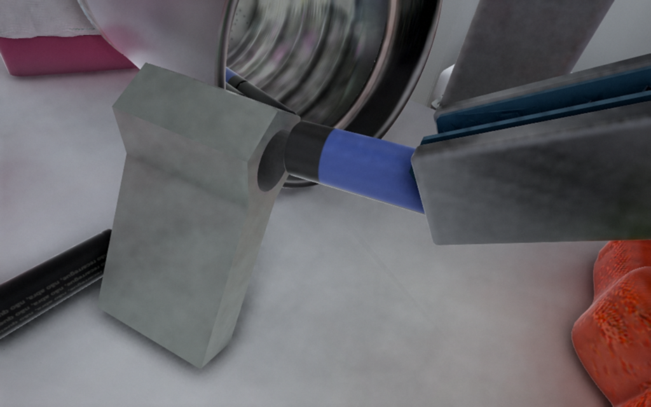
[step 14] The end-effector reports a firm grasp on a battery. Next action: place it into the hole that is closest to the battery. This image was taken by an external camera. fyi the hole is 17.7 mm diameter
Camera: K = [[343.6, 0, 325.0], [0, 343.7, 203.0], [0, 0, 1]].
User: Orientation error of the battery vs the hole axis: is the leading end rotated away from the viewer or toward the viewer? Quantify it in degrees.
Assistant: 2° away
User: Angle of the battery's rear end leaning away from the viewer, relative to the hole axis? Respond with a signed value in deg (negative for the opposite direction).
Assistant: -2
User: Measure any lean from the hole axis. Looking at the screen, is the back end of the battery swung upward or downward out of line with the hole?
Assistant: upward
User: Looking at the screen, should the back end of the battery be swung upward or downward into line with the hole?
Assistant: downward
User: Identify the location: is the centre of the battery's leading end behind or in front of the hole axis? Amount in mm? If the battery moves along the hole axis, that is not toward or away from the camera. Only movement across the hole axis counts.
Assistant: 3.0 mm in front
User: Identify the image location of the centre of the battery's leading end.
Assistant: x=291, y=146
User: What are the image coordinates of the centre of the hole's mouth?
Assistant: x=275, y=161
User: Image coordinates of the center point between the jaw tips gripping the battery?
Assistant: x=438, y=168
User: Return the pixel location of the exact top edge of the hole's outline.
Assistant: x=287, y=129
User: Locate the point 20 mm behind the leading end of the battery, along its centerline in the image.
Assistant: x=365, y=166
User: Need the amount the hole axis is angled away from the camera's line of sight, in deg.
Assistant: 66
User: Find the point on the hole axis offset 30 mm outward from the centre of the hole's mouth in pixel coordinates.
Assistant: x=379, y=203
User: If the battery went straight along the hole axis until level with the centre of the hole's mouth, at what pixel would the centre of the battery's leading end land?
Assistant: x=278, y=141
